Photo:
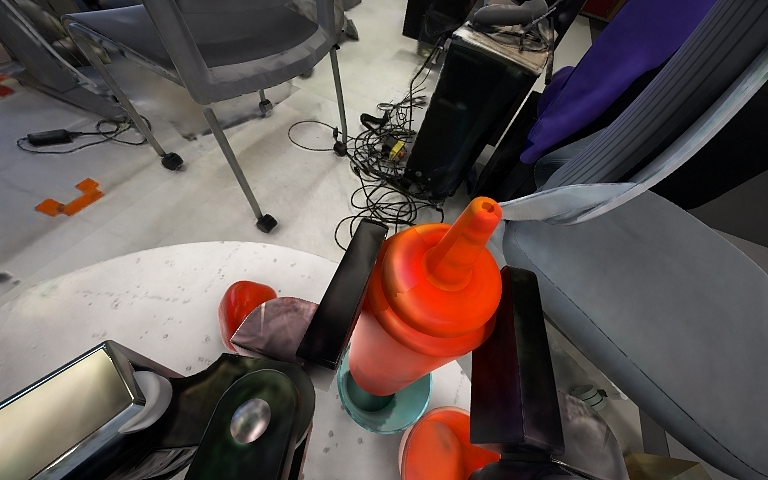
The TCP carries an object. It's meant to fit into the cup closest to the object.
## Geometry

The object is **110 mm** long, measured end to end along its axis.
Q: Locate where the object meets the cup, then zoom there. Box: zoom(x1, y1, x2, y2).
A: zoom(280, 210, 550, 480)
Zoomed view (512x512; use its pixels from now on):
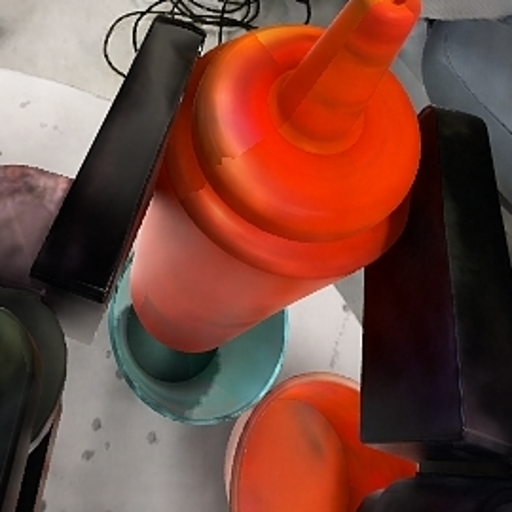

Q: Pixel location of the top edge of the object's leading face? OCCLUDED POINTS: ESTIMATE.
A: (193, 215)

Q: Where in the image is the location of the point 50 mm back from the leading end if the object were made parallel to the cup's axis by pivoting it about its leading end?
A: (232, 240)

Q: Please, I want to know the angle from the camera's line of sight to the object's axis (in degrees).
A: 12°

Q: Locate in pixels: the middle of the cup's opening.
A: (201, 313)

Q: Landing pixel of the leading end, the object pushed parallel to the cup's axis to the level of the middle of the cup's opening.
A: (191, 280)

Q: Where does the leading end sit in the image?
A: (192, 279)

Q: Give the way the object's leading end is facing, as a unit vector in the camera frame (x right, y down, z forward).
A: [-0.17, 0.53, 0.83]

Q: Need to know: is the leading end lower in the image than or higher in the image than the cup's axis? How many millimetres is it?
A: Higher, 8 mm

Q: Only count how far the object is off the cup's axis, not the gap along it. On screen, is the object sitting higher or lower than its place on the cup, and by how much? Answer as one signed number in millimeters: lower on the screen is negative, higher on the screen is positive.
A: +8 mm

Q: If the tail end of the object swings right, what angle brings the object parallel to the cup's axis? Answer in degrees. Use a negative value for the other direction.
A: -1

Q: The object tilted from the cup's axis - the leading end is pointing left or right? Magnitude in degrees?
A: Left, 1°
